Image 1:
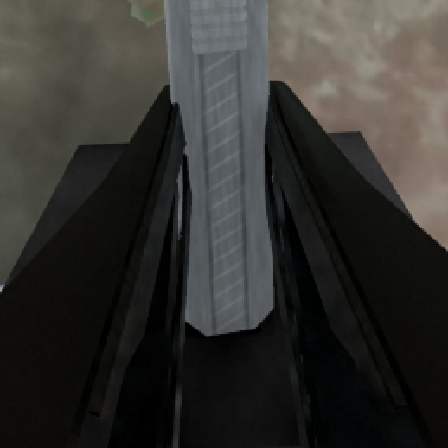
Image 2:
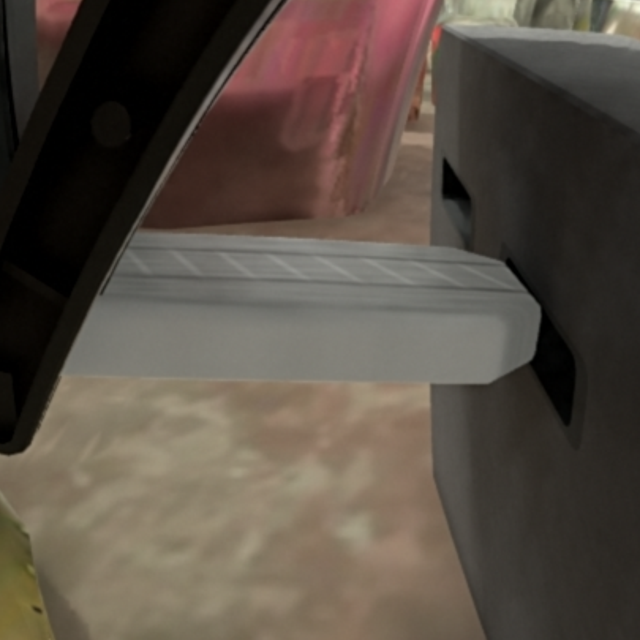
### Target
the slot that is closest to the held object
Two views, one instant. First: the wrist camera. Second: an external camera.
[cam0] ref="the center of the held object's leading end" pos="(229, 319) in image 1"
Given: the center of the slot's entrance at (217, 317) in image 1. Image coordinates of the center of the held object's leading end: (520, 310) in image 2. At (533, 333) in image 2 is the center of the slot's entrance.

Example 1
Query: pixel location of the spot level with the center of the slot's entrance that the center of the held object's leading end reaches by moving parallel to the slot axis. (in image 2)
(526, 309)
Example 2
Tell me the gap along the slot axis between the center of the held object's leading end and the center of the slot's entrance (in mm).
0.6
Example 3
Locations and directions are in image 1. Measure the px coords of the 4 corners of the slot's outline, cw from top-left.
(173, 303), (260, 299), (264, 332), (170, 336)
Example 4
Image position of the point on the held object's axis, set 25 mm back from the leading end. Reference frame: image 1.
(225, 229)
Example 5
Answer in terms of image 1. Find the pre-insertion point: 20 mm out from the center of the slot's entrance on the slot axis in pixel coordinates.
(212, 236)
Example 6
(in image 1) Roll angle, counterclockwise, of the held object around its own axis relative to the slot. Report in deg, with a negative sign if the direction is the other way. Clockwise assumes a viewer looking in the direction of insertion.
6
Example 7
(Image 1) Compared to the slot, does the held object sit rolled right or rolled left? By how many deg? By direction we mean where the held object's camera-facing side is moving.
6° right
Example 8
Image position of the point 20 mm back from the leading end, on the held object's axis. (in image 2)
(311, 301)
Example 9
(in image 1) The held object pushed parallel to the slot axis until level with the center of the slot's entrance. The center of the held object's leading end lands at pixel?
(229, 321)
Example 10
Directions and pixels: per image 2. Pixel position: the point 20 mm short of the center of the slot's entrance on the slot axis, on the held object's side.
(319, 353)
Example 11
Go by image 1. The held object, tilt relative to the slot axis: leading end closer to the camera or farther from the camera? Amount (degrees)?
7° farther
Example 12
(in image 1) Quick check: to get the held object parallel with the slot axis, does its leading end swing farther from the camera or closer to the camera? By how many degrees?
7° closer
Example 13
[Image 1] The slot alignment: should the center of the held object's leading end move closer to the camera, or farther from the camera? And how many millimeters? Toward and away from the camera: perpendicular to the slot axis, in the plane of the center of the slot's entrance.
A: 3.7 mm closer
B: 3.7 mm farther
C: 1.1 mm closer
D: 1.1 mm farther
D
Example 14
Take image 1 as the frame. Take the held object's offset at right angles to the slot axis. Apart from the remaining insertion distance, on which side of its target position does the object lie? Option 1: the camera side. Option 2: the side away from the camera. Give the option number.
1
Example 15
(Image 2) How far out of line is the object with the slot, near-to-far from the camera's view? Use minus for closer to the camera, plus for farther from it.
+2.0 mm
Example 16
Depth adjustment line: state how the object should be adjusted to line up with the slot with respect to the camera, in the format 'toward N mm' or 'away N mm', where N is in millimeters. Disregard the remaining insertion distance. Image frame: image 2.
toward 2.0 mm
